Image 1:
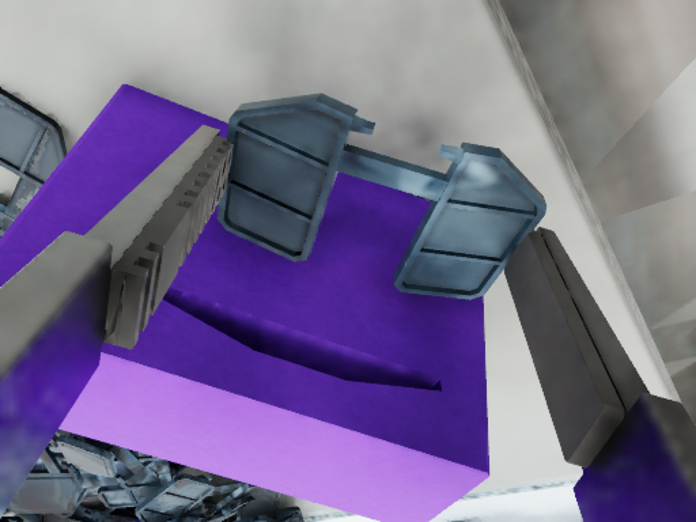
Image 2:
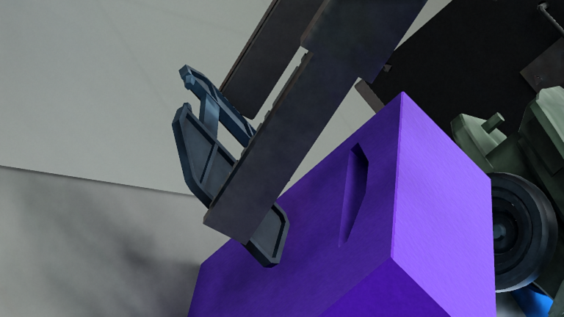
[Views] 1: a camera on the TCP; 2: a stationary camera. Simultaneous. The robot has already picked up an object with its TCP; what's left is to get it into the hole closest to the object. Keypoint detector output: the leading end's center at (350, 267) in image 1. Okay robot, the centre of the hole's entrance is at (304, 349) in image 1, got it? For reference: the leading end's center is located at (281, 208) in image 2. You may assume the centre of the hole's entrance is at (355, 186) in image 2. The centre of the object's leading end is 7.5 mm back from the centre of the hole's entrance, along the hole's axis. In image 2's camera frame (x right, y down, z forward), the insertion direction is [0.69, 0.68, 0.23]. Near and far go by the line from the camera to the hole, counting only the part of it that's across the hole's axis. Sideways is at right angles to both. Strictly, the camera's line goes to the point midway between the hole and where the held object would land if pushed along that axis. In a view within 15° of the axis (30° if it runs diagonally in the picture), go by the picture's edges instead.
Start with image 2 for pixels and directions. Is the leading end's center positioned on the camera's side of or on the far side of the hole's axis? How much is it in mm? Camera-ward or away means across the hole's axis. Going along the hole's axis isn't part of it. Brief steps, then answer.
Image 2: leading end at (281, 208), hole at (355, 186)
Image 1: leading end at (350, 267), hole at (304, 349)
Let g be the gap along the axis, d the offset away from image 2's camera, and s the offset downward in image 2
s ≈ 18.0 mm
In image 2 it looks 10.2 mm out along the axis: 0.96 g + 0.26 d = 10.2
In image 1 it looks -0.2 mm across the axis (right is positive): 0.84 d - 0.55 s = -0.2
Solving: g = 7.5 mm, d = 11.5 mm
Answer: 11.5 mm to the far side
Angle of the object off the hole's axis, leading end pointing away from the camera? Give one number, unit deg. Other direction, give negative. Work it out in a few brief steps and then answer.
If it were straight, the object would be seen about 76° from end-on
It's seen about 69° from end-on
Its back end leans 76 - 69 = 7° towards the camera, so its leading end points away from the camera
Answer: 7
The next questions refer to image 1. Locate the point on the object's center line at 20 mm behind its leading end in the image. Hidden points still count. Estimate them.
(374, 210)
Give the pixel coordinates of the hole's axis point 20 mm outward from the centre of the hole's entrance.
(335, 294)
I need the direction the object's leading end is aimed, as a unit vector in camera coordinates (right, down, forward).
[-0.25, 0.60, 0.76]
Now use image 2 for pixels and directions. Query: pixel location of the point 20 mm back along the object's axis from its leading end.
(233, 157)
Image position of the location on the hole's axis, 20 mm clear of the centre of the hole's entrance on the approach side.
(303, 135)
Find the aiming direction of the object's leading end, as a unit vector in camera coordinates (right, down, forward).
[0.64, 0.69, 0.34]
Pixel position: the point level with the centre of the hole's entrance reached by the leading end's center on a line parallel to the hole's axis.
(300, 226)
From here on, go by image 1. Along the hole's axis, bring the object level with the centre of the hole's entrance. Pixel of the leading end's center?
(339, 286)
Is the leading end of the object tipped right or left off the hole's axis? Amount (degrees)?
4 degrees right
